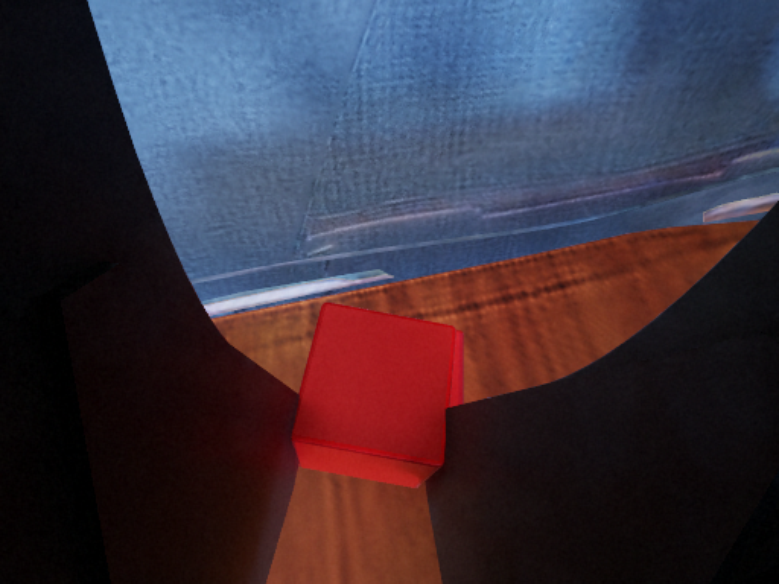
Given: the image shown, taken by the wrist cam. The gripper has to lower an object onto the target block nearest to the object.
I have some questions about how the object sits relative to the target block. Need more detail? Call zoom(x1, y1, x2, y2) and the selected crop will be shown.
zoom(190, 224, 550, 584)
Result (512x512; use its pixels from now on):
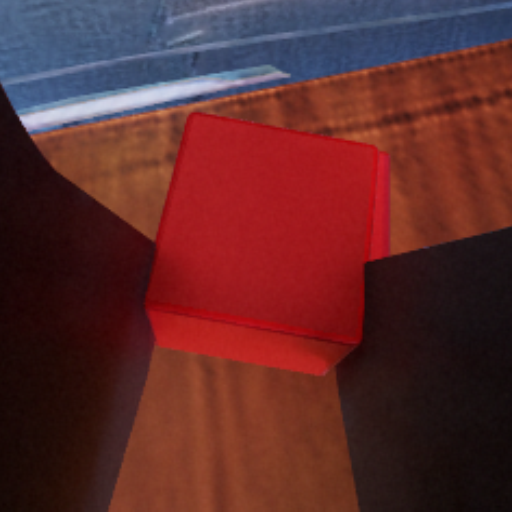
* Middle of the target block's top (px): (319, 209)
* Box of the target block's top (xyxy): [240, 143, 390, 284]
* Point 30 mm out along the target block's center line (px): (315, 138)
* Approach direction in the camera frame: [0.06, 0.54, 0.84]
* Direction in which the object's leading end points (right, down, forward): [-0.11, 0.49, 0.86]
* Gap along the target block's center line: 14.1 mm
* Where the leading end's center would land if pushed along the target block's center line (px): (261, 297)
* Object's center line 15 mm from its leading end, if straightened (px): (244, 243)

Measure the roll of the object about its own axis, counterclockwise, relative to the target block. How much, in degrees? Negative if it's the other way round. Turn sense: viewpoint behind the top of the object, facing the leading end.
-4

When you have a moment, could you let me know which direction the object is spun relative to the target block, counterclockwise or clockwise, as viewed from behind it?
Clockwise

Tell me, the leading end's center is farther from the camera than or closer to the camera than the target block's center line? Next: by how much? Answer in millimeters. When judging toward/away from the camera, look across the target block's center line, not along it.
16.3 mm closer

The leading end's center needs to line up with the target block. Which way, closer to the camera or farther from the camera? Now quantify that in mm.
16.3 mm farther

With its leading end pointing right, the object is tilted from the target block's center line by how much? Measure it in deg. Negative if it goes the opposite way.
-9

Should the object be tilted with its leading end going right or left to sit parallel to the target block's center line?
Right

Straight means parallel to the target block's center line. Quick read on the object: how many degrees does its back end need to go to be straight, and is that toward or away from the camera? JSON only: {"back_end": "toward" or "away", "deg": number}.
{"back_end": "away", "deg": 5}

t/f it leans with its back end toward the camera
true

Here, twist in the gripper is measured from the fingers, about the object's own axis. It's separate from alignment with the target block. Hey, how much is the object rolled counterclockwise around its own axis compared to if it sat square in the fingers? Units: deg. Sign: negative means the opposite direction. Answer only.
-5
